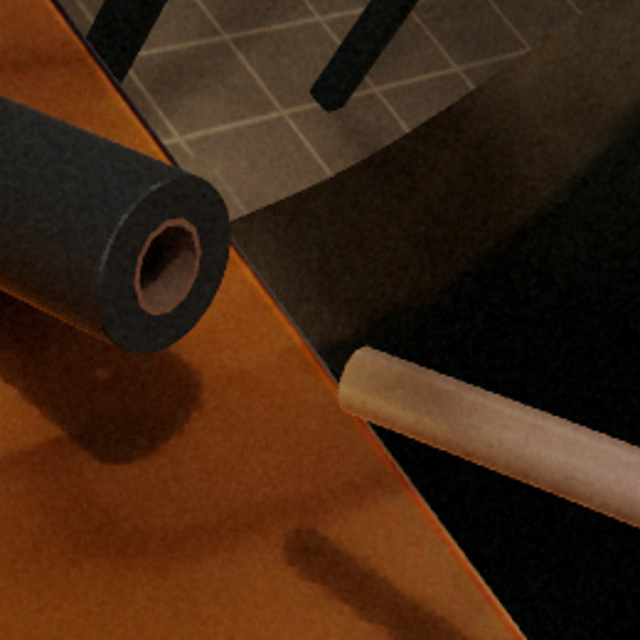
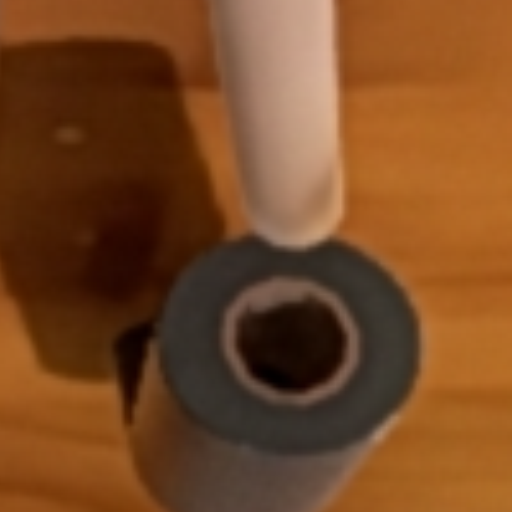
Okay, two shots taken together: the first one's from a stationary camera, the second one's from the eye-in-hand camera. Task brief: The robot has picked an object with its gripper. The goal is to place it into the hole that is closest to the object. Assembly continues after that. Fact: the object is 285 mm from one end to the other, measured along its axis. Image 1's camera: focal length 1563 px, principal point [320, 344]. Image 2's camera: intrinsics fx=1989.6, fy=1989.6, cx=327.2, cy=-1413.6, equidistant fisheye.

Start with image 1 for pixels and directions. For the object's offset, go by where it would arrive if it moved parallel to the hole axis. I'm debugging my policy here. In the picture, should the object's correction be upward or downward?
Upward

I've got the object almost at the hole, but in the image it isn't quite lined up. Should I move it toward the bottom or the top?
top

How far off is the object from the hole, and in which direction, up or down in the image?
3.1 mm down

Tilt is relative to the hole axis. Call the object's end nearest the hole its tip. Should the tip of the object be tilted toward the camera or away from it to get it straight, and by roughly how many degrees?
Away from the camera, 7°

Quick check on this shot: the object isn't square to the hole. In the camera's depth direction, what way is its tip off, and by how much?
Toward the camera, 7°

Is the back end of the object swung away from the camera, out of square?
Yes

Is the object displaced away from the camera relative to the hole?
Yes

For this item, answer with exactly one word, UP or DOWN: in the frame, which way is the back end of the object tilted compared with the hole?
UP

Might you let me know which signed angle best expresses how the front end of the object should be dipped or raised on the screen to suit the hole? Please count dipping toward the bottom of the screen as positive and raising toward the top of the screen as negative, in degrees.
-5°
